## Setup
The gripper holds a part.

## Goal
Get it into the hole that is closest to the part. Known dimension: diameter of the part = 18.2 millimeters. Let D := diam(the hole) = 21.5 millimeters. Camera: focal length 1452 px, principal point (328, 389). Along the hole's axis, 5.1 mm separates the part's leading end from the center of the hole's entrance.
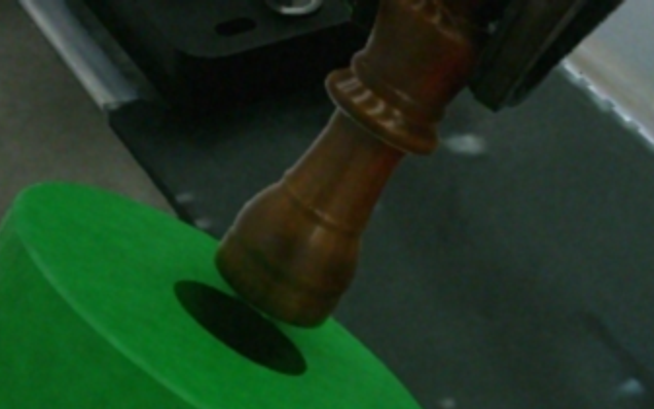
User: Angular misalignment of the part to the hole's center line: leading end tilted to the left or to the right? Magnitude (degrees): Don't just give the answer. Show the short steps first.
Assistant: Leading end at (268, 289)
30 mm back along its center line: (384, 110)
If it were straight, that would be at (390, 108)
The difference has a component of 4.0 px to the left
At about 7.59 px/mm, that's 4.0 / 7.59 = 0.5 mm
Its rear end leans asin(0.5 / 30) = 1° that way, so its leading end points to the right
Answer: right, 1°
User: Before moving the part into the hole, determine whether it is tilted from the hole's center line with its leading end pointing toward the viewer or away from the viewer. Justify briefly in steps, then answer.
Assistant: If it were straight, the part would be seen about 75° from end-on
It's seen about 69° from end-on
Its rear end leans 75 - 69 = 6° toward the viewer, so its leading end points away from the viewer
Answer: away
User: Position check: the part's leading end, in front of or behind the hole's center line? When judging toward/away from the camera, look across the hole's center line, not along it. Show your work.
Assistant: Leading end at (268, 289), hole at (241, 327)
Gap along the axis ≈ 5.1 mm
Pushed straight in, it lands at (248, 318)
Its miss has a component of 11.1 px away from the viewer
Scale that way ≈ 2.05 px/mm
Offset = 11.1 / 2.05 = 5.4 mm
Answer: behind
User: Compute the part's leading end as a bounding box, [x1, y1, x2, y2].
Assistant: [211, 249, 324, 331]
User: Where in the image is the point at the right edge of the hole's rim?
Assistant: (306, 371)
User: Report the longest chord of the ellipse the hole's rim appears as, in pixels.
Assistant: 158 px
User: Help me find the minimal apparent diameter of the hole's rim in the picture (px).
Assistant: 45 px
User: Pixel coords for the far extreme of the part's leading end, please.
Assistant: (281, 270)
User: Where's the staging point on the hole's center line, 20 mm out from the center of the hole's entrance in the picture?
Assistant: (322, 207)
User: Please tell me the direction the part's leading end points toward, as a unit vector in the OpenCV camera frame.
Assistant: [-0.52, 0.76, 0.39]
